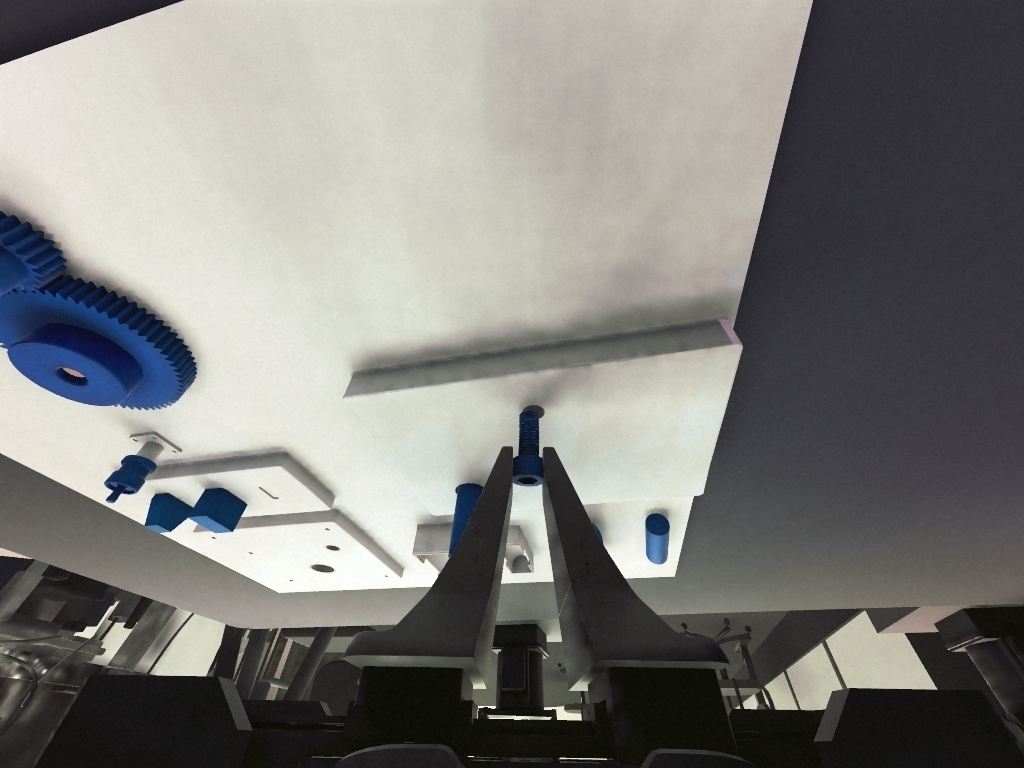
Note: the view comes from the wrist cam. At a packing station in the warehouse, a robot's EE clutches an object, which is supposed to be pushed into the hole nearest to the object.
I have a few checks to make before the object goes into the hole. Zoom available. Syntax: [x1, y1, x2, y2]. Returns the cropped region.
[490, 380, 600, 490]
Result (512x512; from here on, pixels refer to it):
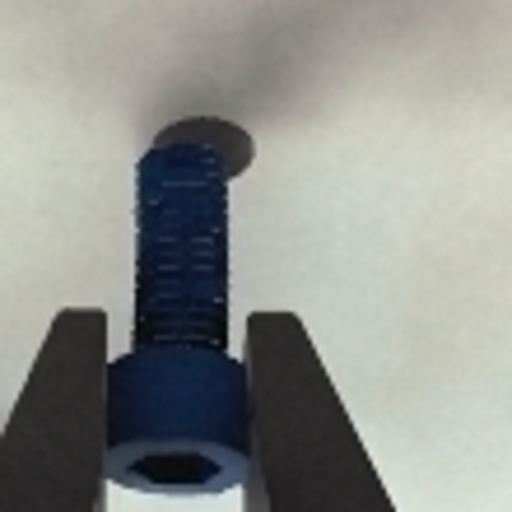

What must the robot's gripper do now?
Tilt the object's back end 9° towards the camera, pivoting on its leading end. Shift the object 0.0019 m right. Then push it straight in.

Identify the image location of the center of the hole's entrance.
[203, 152]

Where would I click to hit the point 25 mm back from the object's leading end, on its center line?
[176, 432]

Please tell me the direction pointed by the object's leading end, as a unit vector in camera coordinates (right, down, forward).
[0.04, -0.82, 0.57]

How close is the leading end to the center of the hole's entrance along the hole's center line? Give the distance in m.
0.0015 m

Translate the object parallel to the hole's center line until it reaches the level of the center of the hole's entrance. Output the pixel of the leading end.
[181, 149]
